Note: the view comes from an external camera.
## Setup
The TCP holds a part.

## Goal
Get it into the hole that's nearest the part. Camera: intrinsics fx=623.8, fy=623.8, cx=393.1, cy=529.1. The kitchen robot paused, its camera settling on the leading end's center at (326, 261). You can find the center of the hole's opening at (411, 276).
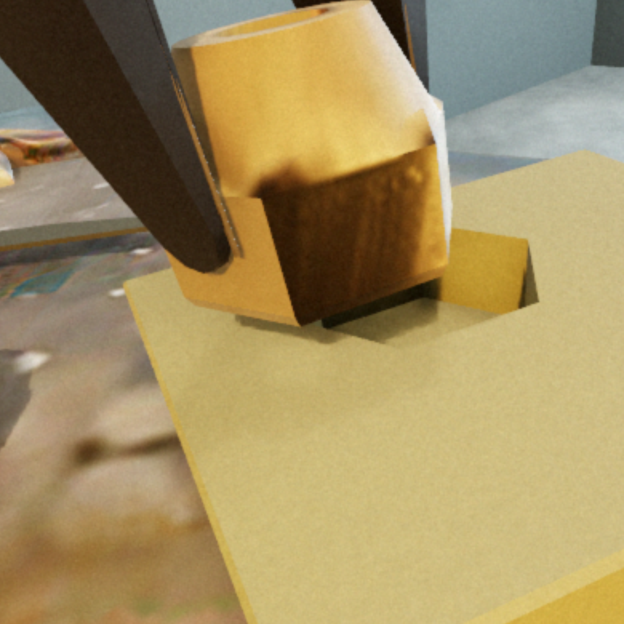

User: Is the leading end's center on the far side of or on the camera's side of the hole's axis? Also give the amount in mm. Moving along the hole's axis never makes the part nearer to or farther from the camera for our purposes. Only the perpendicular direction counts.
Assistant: 13 mm to the camera's side
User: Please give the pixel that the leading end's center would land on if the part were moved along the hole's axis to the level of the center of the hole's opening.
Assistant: (342, 341)
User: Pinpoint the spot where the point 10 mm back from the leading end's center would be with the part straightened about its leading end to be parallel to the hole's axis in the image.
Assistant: (305, 144)
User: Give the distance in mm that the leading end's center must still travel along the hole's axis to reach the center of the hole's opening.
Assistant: 9 mm
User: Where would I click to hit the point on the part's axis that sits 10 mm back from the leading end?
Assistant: (299, 144)
